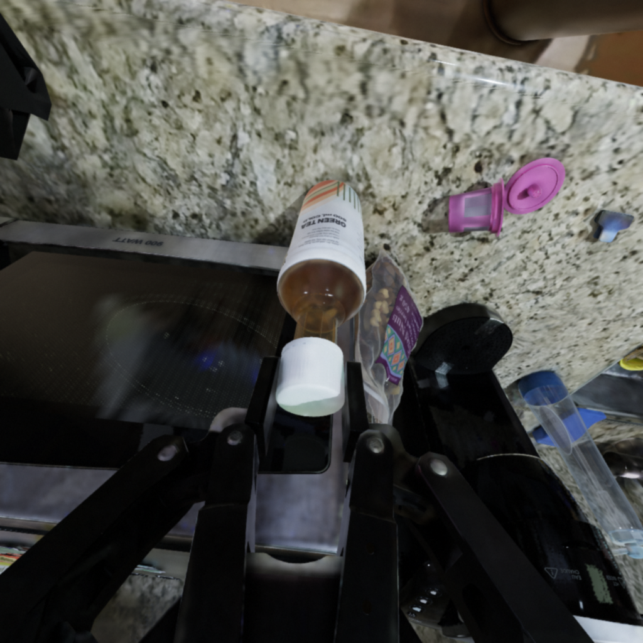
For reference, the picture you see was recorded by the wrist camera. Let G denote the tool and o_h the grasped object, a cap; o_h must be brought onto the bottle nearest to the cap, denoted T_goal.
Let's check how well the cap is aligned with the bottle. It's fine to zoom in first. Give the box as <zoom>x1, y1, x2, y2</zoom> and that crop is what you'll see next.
<zoom>220, 290, 430, 500</zoom>
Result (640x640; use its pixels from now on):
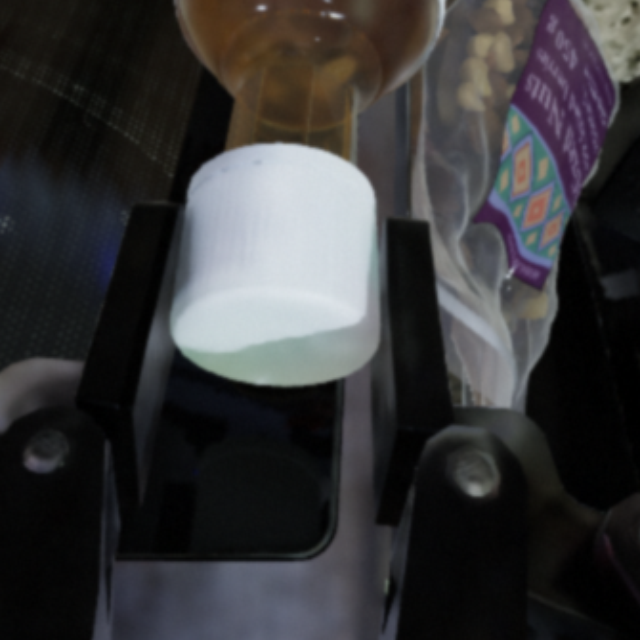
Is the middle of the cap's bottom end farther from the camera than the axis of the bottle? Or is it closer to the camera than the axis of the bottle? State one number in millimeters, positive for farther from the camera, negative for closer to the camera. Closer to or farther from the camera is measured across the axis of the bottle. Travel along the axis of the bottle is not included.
-16
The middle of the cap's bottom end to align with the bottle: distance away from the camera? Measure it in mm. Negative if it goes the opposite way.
16
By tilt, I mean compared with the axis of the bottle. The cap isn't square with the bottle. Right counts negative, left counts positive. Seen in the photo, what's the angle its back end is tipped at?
-1.5°
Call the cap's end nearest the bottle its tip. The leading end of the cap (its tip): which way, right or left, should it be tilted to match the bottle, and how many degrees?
Right, 1.5°
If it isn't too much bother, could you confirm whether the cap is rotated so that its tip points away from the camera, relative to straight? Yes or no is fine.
No
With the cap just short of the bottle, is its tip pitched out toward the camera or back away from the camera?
Out toward the camera
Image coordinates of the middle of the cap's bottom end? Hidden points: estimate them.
[281, 201]
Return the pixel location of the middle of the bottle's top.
[288, 187]
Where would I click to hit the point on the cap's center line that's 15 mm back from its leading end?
[273, 285]
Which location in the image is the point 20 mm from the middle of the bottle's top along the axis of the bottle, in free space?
[277, 277]
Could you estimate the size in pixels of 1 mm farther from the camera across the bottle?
3.5
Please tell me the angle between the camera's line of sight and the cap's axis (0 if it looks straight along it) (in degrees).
55.8
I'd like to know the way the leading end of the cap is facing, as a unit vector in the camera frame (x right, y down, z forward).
[0.05, -0.75, 0.66]
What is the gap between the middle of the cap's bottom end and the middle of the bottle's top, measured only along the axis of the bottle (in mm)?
16
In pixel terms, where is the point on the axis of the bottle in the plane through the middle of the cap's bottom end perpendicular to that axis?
[279, 259]
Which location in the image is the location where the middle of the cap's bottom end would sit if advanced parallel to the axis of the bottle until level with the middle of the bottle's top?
[290, 128]
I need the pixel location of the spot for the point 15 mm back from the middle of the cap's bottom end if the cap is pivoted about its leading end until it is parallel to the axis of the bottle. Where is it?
[271, 280]
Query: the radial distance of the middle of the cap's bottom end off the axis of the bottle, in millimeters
16
